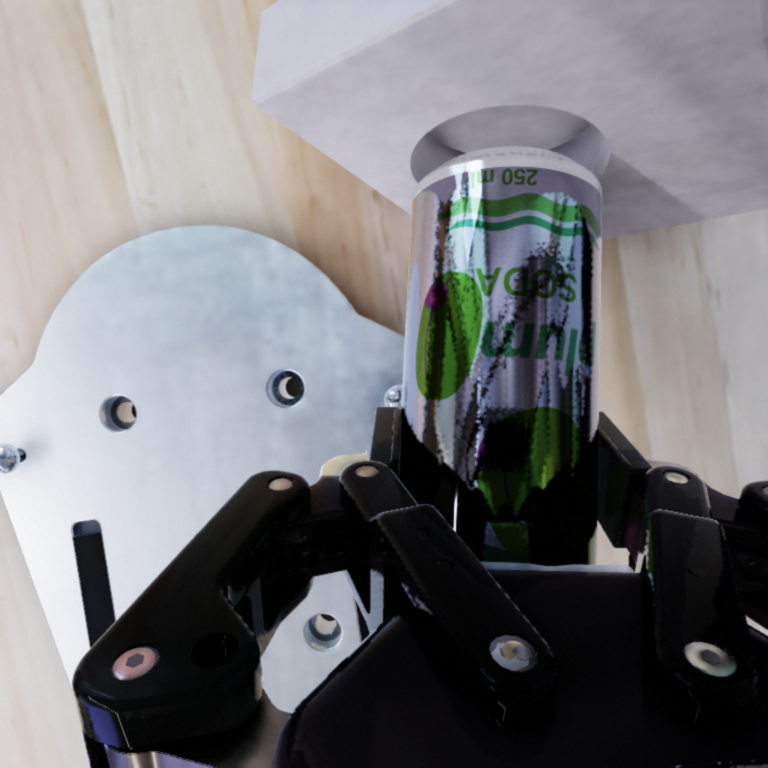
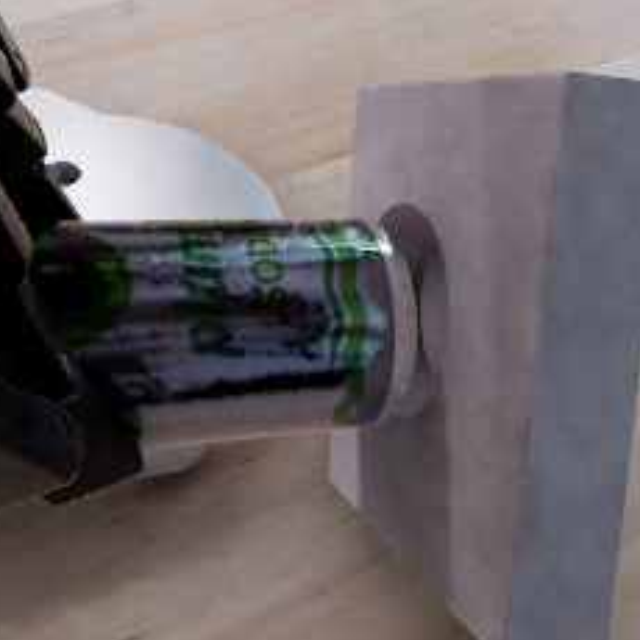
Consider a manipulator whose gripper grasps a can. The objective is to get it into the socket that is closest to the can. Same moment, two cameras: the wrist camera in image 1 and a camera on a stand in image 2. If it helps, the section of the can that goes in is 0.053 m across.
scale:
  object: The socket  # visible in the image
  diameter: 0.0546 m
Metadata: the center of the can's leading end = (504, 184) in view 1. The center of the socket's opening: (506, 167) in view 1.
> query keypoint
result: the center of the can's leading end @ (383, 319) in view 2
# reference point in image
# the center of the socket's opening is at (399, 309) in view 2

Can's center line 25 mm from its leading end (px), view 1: (501, 268)
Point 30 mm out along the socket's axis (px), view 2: (287, 308)
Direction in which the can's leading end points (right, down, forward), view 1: [0.05, -0.99, 0.10]
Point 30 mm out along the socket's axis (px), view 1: (502, 267)
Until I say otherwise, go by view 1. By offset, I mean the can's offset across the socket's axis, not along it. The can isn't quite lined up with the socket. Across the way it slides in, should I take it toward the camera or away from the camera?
toward
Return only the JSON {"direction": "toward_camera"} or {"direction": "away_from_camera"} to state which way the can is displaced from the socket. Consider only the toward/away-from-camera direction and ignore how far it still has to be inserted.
{"direction": "away_from_camera"}
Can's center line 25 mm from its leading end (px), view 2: (290, 325)
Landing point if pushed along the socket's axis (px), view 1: (504, 174)
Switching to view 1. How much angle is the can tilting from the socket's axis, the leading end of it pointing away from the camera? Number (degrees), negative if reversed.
-4
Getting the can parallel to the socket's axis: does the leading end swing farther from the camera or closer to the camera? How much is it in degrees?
4° farther
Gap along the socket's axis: 3.3 mm
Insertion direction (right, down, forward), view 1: [0.07, -0.98, 0.16]
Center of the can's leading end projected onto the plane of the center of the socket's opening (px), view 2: (394, 319)
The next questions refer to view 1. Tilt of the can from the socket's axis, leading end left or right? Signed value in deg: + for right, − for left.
0
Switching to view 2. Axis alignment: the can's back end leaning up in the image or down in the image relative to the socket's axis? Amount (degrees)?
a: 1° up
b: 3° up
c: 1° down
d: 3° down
d
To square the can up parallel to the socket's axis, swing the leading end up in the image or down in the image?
Down
